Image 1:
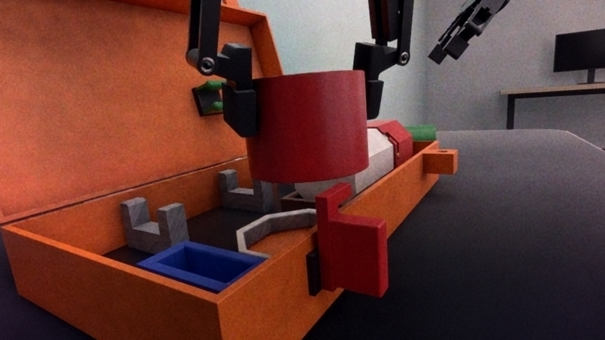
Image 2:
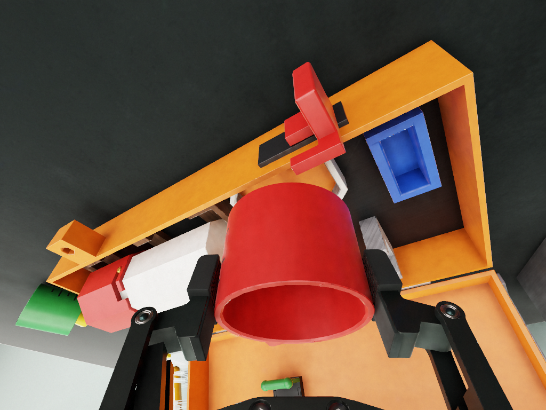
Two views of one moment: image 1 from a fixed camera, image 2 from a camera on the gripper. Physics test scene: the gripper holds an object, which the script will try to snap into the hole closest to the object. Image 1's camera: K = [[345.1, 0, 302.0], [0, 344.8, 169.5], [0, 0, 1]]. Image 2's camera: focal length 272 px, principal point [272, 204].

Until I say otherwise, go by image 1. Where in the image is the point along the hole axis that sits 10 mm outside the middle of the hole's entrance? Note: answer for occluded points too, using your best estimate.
[297, 212]
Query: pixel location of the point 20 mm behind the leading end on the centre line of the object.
[305, 126]
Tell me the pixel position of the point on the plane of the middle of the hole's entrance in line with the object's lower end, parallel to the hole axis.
[314, 240]
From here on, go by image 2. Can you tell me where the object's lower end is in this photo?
[288, 226]
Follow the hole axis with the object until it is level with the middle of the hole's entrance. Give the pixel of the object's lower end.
[287, 175]
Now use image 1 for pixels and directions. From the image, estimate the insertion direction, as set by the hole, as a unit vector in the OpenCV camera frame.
[0.08, 0.97, 0.21]
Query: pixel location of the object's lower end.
[309, 168]
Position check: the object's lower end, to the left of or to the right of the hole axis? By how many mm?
7.4 mm right
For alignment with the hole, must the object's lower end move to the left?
yes
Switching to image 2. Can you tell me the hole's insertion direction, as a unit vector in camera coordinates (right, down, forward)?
[0.01, -0.72, 0.69]
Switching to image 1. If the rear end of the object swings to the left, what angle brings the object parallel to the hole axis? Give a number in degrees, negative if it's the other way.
-1
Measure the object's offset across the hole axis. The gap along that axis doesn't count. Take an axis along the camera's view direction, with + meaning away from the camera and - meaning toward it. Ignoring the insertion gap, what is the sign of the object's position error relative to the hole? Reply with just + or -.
-
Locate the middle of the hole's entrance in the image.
[299, 230]
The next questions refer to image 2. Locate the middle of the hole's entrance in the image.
[286, 196]
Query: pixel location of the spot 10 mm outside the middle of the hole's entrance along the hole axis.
[287, 209]
